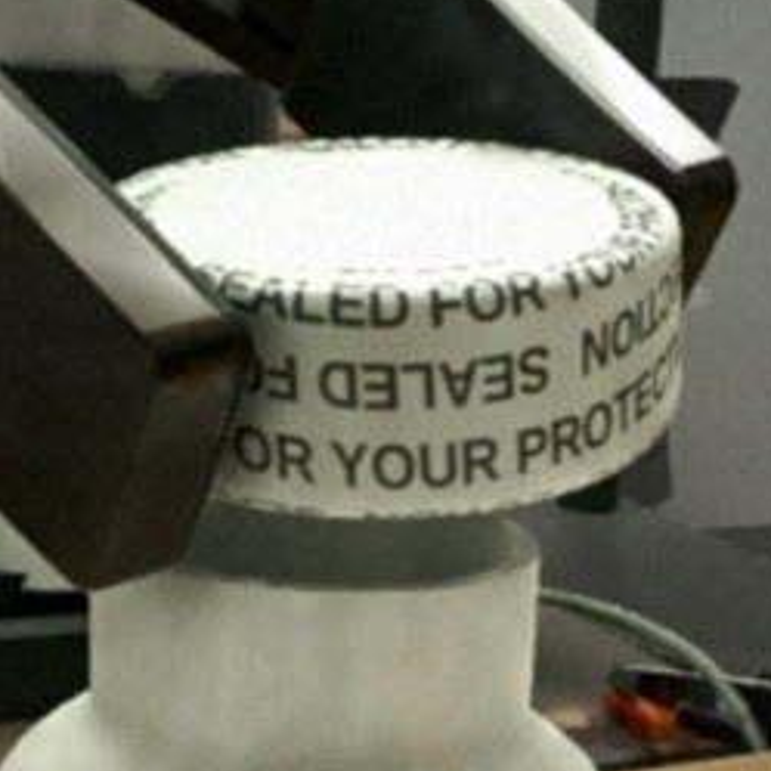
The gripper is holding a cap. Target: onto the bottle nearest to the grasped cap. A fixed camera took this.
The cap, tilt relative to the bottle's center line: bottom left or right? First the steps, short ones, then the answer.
Bottom at [397, 421]
10 mm back along its center line: [389, 281]
If it were straight, that would be at [403, 277]
The difference has a component of 14.4 px left
At about 14.88 px/mm, that's 14.4 / 14.88 = 1.0 mm
Its back end leans asin(1.0 / 10) = 6° that way, so its bottom points right
So: Right
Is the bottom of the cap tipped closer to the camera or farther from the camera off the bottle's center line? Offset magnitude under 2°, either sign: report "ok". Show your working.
If it were straight, the cap would be seen about 78° from end-on
It's seen about 70° from end-on
Its back end leans 78 - 70 = 8° closer to the camera, so its bottom points farther from the camera
So: Farther
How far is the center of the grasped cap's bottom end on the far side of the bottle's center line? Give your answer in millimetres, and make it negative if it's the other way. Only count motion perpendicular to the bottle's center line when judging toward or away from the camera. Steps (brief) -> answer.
Bottom at [397, 421], bottle at [319, 529]
Gap along the axis ≈ 9.1 mm
Pushed straight on, it lands at [391, 547]
Its miss has a component of 13.2 px closer to the camera
Scale that way ≈ 3.52 px/mm
Offset = 13.2 / 3.52 = 3.8 mm
So: -3.8
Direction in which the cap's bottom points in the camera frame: [-0.03, 0.87, 0.50]
